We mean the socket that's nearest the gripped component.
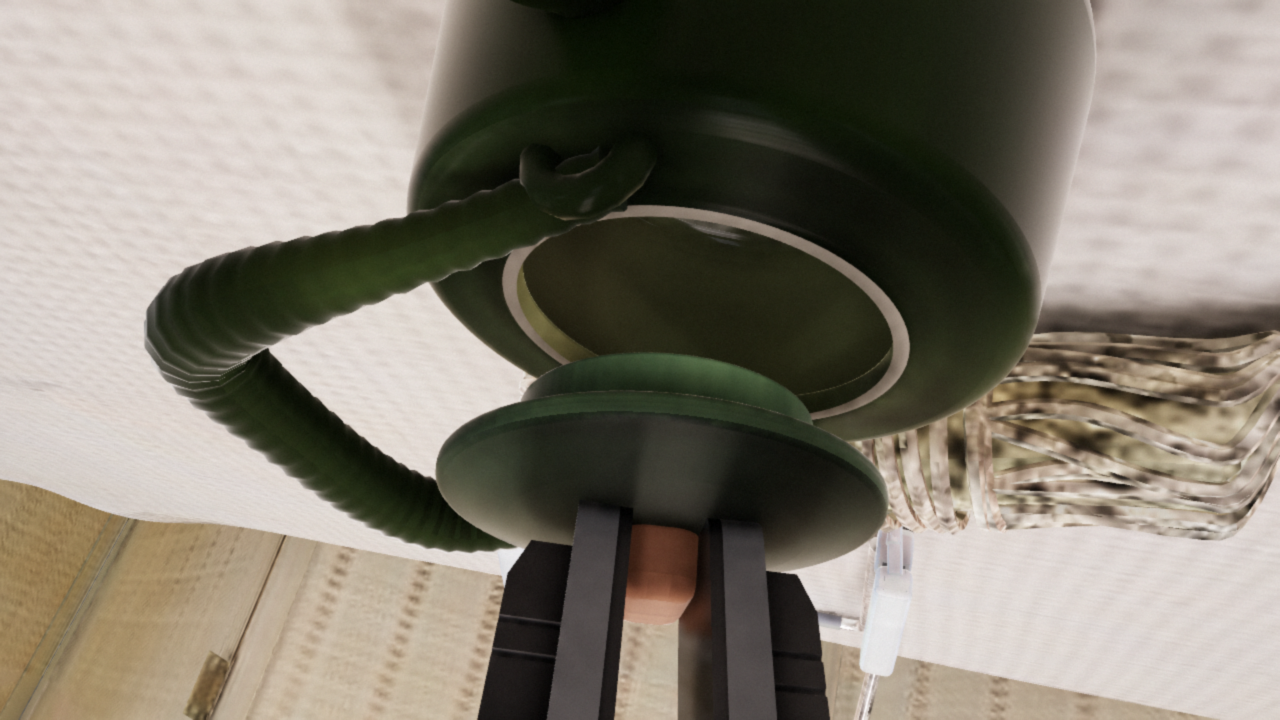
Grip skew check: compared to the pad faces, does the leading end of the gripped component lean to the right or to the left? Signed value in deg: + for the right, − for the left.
0
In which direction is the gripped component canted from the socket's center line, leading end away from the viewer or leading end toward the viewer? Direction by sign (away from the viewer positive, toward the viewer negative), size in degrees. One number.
+3
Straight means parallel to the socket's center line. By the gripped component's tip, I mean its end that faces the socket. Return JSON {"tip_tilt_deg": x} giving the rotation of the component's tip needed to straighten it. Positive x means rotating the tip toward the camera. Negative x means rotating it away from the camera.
{"tip_tilt_deg": 3}
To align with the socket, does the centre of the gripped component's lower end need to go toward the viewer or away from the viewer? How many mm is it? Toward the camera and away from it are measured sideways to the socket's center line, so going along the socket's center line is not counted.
Toward, 10.0 mm
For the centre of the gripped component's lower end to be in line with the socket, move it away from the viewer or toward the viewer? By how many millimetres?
Toward, 10.0 mm
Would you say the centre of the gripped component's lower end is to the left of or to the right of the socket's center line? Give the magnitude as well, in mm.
Left, 1.9 mm
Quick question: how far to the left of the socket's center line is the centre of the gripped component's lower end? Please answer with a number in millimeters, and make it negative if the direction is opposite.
+1.9
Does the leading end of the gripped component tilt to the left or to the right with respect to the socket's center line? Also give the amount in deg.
Left, 8 degrees
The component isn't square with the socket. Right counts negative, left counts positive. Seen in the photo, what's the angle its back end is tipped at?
-8°
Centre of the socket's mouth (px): [698, 334]
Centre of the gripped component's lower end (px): [665, 424]
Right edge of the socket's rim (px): [885, 376]
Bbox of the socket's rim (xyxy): [517, 216, 893, 418]
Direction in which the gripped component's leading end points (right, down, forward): [0.08, -0.87, 0.49]
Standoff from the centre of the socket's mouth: 10.2 mm
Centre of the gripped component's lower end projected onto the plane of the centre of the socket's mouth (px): [679, 363]
